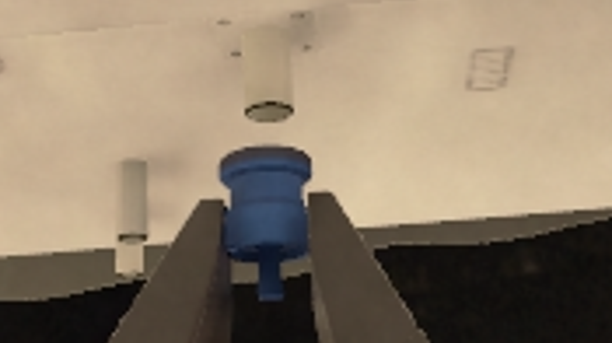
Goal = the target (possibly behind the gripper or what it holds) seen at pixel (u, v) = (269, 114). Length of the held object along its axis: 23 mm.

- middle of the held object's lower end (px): [265, 159]
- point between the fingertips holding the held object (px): [274, 206]
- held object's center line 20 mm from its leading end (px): [269, 282]
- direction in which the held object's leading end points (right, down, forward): [-0.05, -0.95, 0.31]
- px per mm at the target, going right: 5.8
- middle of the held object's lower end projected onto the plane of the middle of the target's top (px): [261, 88]
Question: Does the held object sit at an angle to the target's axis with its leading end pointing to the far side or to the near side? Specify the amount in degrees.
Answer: far side, 0.8 deg
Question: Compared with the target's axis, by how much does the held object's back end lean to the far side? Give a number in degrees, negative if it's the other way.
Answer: -0.8
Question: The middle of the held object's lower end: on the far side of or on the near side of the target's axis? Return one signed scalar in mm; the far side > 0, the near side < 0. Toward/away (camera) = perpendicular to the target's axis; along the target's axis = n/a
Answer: -11.0
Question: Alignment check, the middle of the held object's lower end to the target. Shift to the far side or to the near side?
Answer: far side
